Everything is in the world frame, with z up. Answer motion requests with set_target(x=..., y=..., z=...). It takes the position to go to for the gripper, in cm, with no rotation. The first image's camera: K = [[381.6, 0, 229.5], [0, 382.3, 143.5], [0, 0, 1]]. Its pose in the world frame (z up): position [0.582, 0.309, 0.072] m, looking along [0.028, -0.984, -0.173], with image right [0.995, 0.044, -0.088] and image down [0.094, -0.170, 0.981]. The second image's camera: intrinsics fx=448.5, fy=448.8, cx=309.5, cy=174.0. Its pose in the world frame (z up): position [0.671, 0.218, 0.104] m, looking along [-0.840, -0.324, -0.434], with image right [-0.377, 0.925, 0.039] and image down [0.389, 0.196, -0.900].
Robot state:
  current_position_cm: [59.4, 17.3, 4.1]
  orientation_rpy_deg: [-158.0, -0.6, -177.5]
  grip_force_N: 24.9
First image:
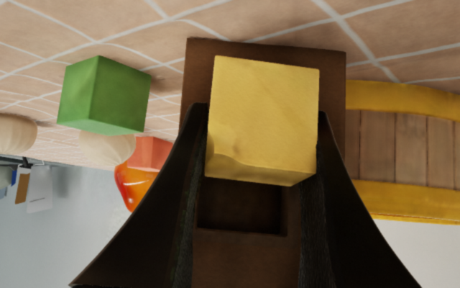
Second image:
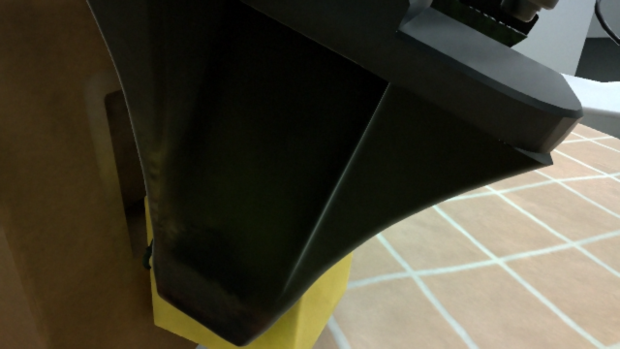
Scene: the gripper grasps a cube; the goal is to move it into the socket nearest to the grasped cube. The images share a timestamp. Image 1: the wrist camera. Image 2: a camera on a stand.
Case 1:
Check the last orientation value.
[-158.0, -0.6, -177.5]
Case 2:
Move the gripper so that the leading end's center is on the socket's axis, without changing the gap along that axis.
set_target(x=59.3, y=17.3, z=6.0)
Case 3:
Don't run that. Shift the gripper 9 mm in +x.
set_target(x=60.3, y=17.3, z=4.1)
